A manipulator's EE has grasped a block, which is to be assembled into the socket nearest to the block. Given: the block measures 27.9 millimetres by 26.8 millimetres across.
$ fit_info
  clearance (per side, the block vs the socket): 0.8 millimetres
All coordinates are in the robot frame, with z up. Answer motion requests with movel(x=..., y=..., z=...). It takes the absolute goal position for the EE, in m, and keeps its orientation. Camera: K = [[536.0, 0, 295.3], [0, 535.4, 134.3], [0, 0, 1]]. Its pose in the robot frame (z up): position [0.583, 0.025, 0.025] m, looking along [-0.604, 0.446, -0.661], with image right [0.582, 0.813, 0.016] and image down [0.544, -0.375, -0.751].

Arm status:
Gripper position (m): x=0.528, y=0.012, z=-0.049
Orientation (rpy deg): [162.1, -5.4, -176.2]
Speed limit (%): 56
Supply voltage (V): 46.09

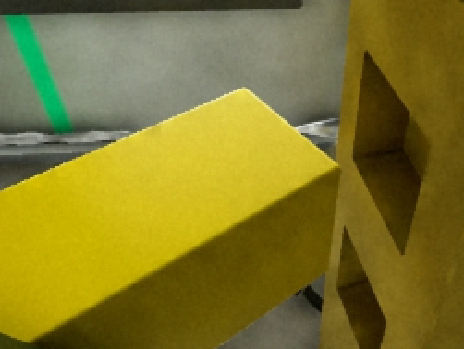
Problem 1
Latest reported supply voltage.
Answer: 46.09 V
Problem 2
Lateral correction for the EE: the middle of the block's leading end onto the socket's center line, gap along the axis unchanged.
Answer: movel(x=0.528, y=0.012, z=-0.047)
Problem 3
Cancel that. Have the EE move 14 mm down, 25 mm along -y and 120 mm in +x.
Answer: movel(x=0.648, y=-0.013, z=-0.063)
